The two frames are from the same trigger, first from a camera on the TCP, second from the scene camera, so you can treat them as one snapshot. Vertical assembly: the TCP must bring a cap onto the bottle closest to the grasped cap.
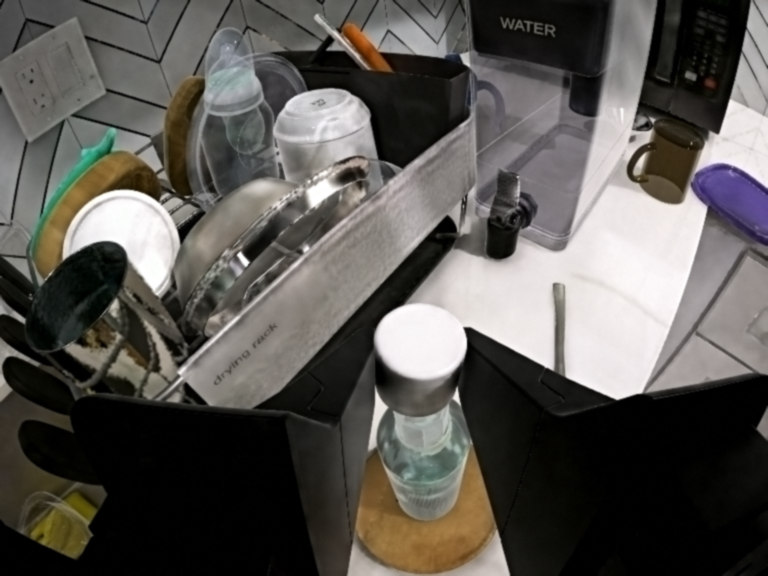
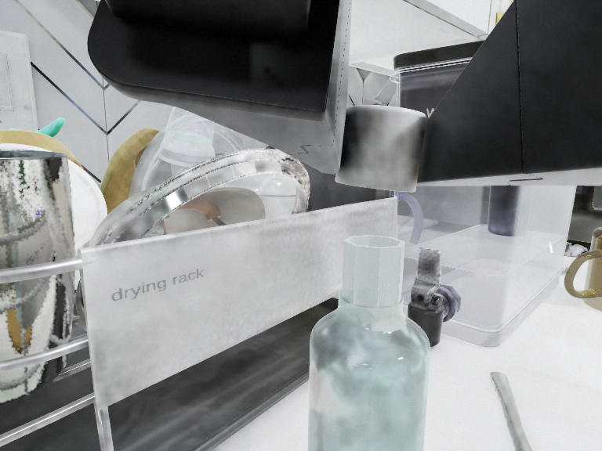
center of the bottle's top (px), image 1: (420, 404)
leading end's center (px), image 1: (416, 380)
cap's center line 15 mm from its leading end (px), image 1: (419, 351)
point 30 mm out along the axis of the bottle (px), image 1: (416, 354)
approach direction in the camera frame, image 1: [0.11, 0.66, 0.74]
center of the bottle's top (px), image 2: (374, 241)
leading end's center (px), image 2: (374, 186)
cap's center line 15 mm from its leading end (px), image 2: (382, 133)
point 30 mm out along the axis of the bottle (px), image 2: (379, 137)
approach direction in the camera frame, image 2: [-0.02, 0.98, 0.18]
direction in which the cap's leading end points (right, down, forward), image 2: [-0.12, 0.98, 0.17]
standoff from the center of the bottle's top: 16.1 mm
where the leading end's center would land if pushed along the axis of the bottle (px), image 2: (371, 241)
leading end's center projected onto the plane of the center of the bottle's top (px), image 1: (418, 404)
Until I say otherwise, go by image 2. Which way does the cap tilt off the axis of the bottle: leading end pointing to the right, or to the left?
left
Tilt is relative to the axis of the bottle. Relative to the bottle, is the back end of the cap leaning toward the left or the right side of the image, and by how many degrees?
Toward the right side, 6 degrees
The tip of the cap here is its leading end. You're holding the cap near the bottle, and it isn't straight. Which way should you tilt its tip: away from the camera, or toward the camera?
away
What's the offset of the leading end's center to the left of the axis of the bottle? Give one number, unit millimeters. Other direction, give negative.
+0.8
